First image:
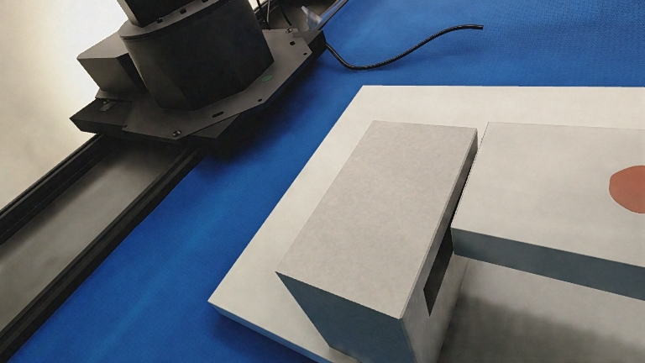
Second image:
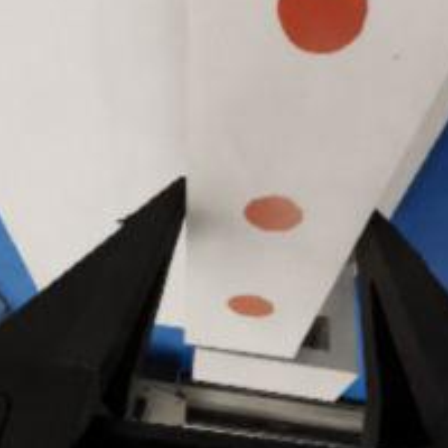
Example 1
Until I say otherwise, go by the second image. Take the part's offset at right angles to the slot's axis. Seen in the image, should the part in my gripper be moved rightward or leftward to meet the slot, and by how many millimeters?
Rightward, 15.5 mm

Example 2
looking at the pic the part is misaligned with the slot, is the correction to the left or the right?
to the right

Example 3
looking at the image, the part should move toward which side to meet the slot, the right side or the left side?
the right side

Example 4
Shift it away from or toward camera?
Away

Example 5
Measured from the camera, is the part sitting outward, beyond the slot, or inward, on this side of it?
Inward
